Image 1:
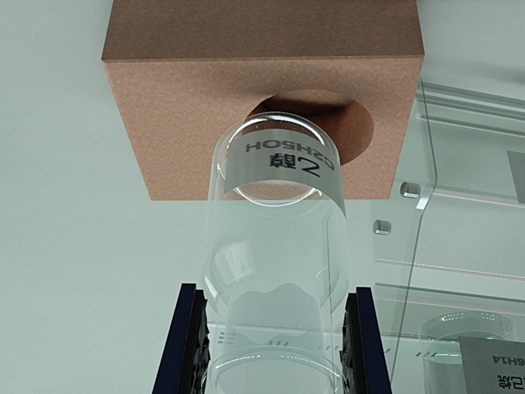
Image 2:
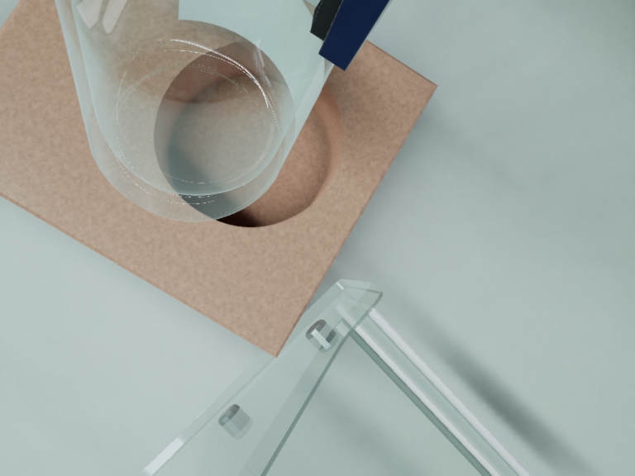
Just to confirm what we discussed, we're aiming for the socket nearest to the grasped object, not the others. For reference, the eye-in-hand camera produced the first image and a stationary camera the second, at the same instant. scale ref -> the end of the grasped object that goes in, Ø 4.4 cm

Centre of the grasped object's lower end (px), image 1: [275, 161]
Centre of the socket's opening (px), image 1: [307, 134]
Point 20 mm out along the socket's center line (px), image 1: [308, 183]
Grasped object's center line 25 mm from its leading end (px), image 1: [274, 211]
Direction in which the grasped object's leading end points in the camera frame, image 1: [0.02, -0.68, 0.73]
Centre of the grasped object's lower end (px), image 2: [190, 133]
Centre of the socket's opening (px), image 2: [249, 134]
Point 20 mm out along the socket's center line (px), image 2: [250, 113]
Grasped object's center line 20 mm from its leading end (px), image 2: [195, 90]
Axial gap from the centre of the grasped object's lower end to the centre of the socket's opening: 5.3 mm
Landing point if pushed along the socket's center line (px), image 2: [192, 138]
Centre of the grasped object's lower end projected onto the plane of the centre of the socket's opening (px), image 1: [275, 149]

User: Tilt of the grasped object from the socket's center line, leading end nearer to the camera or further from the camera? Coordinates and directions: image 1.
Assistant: Further

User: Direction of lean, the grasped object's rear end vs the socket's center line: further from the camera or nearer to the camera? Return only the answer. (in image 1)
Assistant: Nearer

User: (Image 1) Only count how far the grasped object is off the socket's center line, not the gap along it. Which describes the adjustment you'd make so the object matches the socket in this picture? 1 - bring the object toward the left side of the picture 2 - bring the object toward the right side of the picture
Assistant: 2

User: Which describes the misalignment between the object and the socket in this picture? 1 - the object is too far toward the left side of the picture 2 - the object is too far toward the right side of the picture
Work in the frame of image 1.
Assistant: 1

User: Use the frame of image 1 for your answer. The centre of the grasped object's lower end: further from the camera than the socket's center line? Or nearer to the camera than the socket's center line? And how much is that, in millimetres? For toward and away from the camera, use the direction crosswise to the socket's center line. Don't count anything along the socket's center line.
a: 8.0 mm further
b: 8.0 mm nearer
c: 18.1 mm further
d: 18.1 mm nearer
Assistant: a

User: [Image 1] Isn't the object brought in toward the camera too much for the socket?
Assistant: No

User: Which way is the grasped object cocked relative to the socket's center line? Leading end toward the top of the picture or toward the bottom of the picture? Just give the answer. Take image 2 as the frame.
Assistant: Down

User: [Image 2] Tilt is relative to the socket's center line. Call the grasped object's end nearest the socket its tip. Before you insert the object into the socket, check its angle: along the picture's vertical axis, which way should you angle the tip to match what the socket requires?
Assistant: Up

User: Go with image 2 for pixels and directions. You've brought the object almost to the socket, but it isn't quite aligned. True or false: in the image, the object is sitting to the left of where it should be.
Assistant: True
